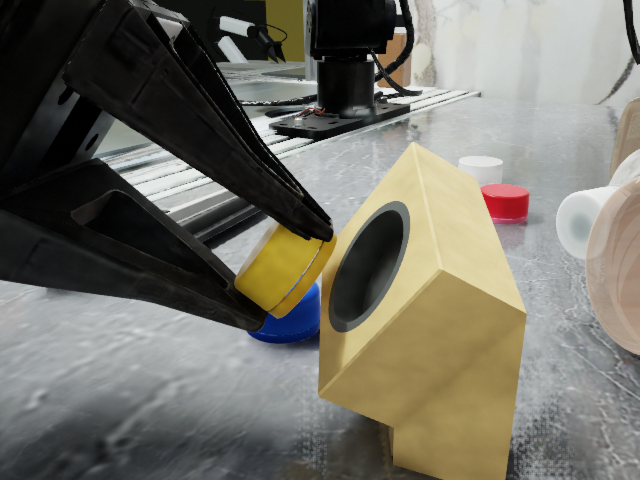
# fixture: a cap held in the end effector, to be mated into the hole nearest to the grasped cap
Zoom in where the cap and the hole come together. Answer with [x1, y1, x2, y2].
[180, 140, 430, 390]
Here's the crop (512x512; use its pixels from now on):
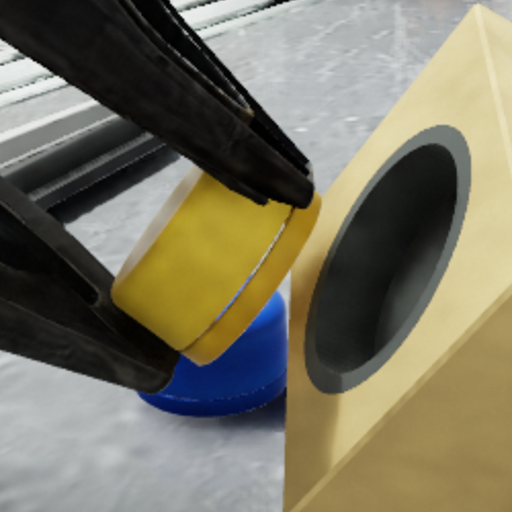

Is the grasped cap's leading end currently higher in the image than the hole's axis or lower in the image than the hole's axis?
lower

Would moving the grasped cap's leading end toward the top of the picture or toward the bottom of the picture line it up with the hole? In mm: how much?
10 mm up

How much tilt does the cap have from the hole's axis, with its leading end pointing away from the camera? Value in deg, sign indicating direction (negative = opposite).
-7

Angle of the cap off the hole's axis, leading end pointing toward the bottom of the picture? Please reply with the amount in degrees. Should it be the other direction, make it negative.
10

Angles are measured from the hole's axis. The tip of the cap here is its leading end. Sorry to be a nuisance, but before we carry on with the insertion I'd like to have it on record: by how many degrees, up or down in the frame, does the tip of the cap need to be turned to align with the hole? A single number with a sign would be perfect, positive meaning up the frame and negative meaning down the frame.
+10°

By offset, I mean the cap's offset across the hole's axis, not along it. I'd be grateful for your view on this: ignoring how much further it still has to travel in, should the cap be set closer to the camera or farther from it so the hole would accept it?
closer

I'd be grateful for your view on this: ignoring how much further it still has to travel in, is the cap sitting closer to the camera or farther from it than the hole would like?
farther

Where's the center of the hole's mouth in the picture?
[381, 256]

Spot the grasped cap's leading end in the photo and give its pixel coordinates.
[259, 279]

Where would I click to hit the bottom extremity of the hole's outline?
[326, 370]

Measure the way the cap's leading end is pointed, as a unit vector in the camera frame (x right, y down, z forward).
[0.80, 0.58, 0.16]

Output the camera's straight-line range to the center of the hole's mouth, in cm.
15.6 cm

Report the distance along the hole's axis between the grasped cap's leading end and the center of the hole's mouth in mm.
8 mm

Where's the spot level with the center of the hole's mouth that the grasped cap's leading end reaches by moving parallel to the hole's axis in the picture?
[306, 301]

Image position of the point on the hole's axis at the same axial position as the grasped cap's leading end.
[331, 231]

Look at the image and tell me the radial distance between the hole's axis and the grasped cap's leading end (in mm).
21
